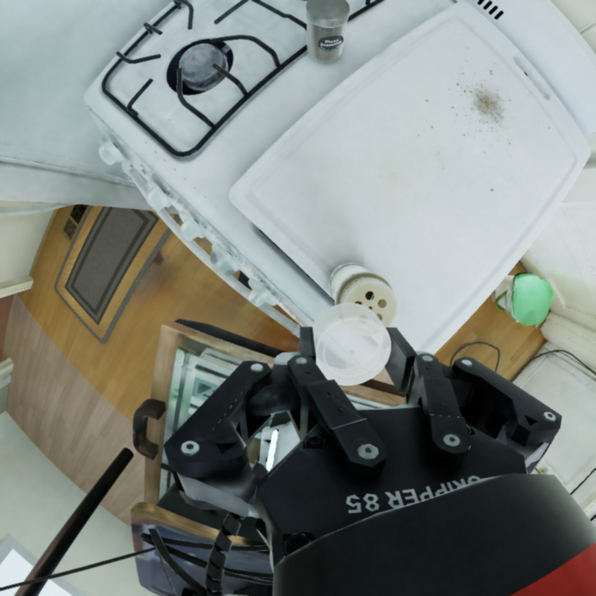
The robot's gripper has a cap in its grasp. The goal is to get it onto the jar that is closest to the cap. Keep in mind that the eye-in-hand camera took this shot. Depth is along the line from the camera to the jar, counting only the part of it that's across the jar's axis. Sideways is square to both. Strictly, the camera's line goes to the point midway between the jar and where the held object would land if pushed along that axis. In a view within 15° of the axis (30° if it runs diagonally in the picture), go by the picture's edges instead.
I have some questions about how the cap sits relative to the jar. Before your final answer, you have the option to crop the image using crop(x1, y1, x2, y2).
crop(250, 220, 440, 410)
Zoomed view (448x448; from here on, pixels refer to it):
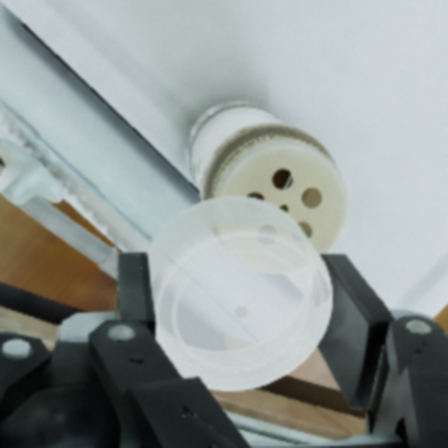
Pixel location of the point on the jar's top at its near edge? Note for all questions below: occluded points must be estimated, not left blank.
(251, 150)
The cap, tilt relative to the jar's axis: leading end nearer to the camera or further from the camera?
Nearer
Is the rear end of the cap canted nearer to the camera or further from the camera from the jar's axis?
Further
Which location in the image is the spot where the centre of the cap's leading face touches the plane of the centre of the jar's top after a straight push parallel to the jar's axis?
(216, 245)
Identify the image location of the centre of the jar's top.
(284, 210)
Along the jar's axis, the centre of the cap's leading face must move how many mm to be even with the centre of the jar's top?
28 mm
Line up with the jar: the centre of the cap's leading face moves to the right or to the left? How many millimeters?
22 mm right
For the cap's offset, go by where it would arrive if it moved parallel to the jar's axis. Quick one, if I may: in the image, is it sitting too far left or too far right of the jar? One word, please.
left
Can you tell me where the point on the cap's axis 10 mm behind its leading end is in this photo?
(235, 297)
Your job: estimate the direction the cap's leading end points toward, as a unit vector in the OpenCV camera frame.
[-0.01, -0.31, 0.95]
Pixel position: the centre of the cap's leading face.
(228, 279)
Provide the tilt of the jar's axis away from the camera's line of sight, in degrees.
19
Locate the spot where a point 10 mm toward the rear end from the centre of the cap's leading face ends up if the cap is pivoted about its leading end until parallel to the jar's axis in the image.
(233, 293)
